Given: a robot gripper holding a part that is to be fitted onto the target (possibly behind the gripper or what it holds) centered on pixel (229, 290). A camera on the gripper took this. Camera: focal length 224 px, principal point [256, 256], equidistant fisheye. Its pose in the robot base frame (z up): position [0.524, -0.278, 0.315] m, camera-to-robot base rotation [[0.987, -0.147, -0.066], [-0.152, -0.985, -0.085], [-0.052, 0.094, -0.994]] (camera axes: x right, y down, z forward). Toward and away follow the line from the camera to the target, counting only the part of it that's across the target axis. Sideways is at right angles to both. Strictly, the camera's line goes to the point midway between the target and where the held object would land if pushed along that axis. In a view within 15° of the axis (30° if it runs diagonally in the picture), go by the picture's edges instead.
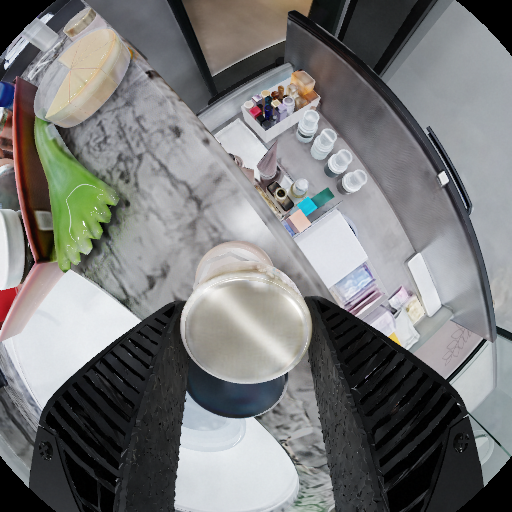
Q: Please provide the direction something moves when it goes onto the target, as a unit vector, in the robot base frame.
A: [0.00, 0.00, -1.00]
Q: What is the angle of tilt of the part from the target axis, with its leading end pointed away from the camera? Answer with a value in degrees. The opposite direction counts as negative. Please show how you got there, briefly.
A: Leading end at [246, 314]
10 mm back along its center line: [246, 332]
If it were straight, that would be at [243, 328]
The difference has a component of 3.0 px away from the camera
At about 3.44 px/mm, that's 3.0 / 3.44 = 0.9 mm
Its rear end leans asin(0.9 / 10) = 5° that way, so its leading end points towards the camera
Final answer: -5
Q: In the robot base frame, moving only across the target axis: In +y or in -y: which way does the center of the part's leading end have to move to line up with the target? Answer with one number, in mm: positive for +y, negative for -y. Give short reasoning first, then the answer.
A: Move right ≈ -8.7 mm, along [0.84, -0.55, 0.00]
Move away from the camera ≈ 0.4 mm, along [-0.55, -0.84, 0.00]
y: -8.7 × -0.55 + 0.4 × -0.84 = 4.4 mm
Final answer: 4.4
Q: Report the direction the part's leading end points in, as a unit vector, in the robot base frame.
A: [-0.05, 0.14, -0.99]
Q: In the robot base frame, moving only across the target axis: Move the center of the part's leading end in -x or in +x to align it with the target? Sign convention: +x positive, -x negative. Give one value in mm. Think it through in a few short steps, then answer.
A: Move right ≈ -8.7 mm, along [0.84, -0.55, 0.00]
Move away from the camera ≈ 0.4 mm, along [-0.55, -0.84, 0.00]
x: -8.7 × 0.84 + 0.4 × -0.55 = -7.5 mm
Final answer: -7.5
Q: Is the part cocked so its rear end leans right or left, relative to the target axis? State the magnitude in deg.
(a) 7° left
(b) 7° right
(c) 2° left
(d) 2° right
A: b
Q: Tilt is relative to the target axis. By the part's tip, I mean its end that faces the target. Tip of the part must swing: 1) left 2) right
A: 2
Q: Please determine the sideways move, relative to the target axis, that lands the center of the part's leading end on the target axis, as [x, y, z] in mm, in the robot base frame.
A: [-7.5, 4.5, 0.0]
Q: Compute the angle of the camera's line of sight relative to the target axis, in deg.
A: 17
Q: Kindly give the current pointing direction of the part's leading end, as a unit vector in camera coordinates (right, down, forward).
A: [-0.02, -0.22, 0.98]
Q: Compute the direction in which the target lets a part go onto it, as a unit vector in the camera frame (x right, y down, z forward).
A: [0.05, -0.09, 0.99]
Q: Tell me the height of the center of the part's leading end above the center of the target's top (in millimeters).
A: 16.8
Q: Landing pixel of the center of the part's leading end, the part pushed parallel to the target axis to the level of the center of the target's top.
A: [250, 299]
